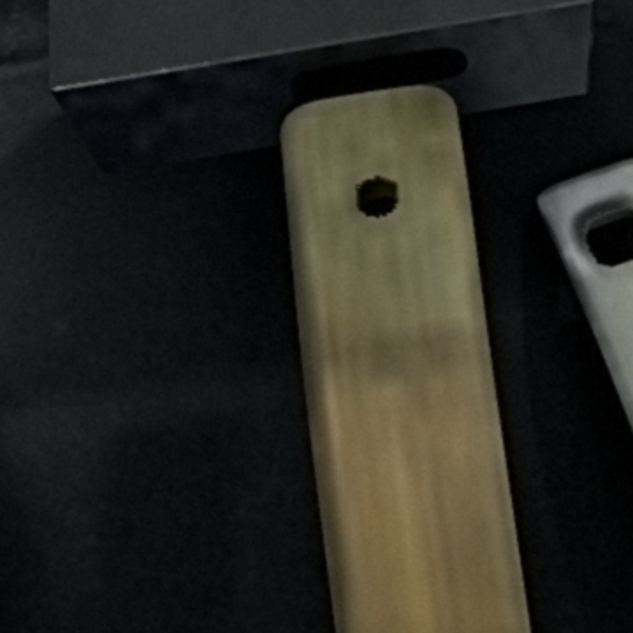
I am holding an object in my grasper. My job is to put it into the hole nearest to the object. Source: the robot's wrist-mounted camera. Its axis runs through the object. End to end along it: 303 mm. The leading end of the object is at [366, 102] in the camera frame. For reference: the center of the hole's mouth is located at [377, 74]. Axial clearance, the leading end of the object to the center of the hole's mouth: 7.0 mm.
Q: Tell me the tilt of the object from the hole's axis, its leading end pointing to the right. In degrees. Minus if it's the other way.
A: +1
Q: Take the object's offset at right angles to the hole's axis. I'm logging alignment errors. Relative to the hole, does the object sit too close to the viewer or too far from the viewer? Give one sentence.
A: It sits too close to the viewer.
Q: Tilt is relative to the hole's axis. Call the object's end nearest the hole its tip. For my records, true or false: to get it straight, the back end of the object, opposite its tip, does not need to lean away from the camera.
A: True
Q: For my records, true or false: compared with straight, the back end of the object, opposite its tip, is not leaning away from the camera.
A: False
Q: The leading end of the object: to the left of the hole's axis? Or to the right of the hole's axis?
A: Left
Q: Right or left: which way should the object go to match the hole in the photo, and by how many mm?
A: Right, 2.4 mm
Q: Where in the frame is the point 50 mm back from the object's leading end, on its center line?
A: [410, 417]
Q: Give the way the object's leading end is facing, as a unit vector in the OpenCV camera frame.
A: [-0.15, -0.92, 0.35]
